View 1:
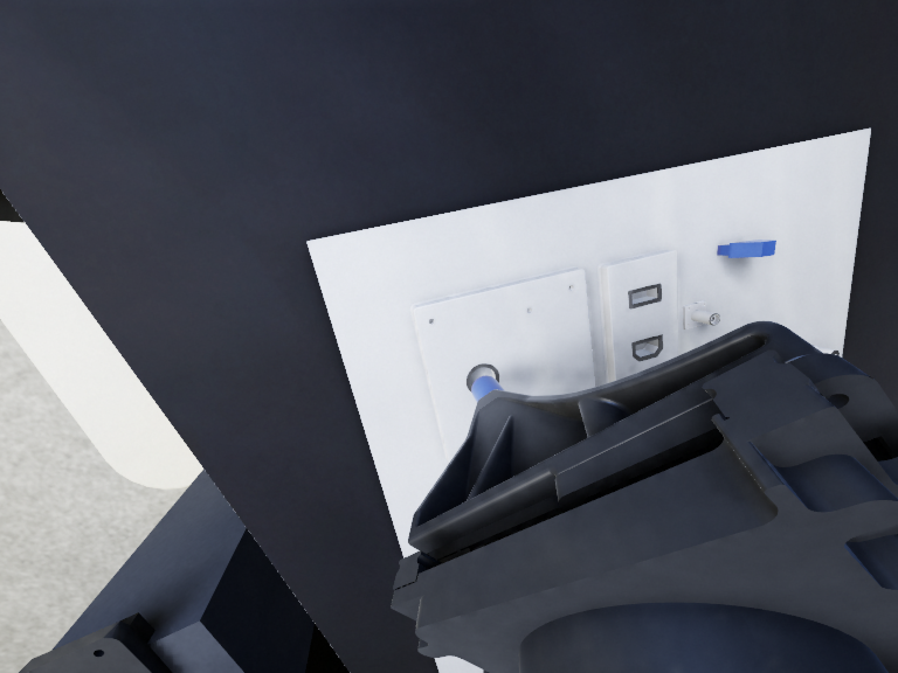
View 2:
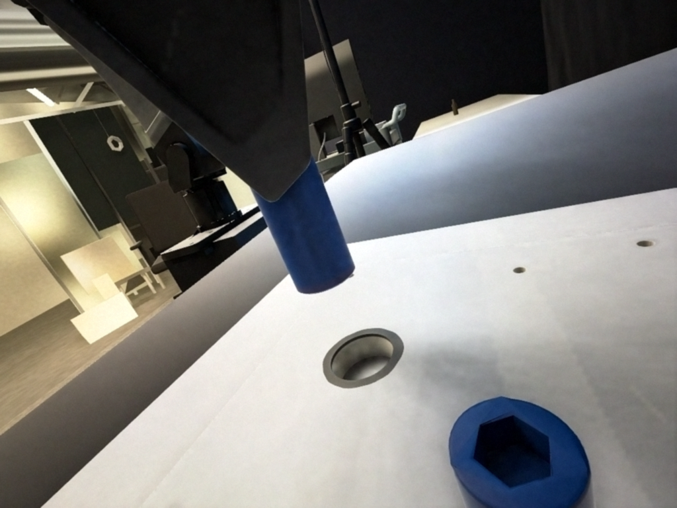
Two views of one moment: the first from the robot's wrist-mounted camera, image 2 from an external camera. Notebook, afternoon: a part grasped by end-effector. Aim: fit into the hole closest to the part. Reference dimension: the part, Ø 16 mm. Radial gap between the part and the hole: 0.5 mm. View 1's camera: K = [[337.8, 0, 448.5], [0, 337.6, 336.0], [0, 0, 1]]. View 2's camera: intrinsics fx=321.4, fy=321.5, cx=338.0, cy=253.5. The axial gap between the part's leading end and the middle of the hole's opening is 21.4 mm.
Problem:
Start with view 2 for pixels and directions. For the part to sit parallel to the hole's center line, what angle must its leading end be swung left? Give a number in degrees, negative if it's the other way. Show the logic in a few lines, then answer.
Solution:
Leading end at [326, 278]
20 mm back along its center line: [295, 205]
If it were straight, that would be at [296, 205]
The difference has a component of 0.1 px left
At about 4.23 px/mm, that's 0.1 / 4.23 = 0.0 mm
Its tail end leans asin(0.0 / 20) = 0° that way
=> 0

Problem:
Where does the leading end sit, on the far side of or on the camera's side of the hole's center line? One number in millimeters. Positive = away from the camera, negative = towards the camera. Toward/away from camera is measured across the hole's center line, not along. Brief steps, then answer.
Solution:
View 2: leading end at [326, 278], hole at [361, 355]
View 1: leading end at [484, 388], hole at [483, 380]
Let g be the gap along the axis, d the offset away from view 2's camera, and s the offset to the right in view 2
s ≈ -0.7 mm
In view 2 it looks 20.7 mm out along the axis: 0.8 g + 0.6 d = 20.7
In view 1 it looks 4.4 mm out along the axis: 0.45 g - 0.87 d - 0.2 s = 4.4
Solving: g = 21.3 mm, d = 6.1 mm
=> 6.1

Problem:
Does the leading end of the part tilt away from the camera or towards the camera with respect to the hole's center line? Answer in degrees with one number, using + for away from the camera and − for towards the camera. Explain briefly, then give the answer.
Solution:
If it were straight, the part would be seen about 67° from end-on
It's seen about 68° from end-on
Its tail end leans 68 - 67 = 1° away from the camera, so its leading end points towards the camera
=> -1
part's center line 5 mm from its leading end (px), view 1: [487, 391]
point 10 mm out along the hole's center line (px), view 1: [487, 386]
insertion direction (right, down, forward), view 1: [-0.18, -0.24, 0.95]
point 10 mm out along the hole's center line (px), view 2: [348, 324]
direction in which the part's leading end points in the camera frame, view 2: [0.35, 0.88, 0.32]
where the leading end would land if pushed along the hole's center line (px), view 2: [353, 343]
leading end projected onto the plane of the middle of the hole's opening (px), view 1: [475, 375]

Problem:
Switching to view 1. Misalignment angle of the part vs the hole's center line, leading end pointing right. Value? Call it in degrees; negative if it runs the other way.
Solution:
1
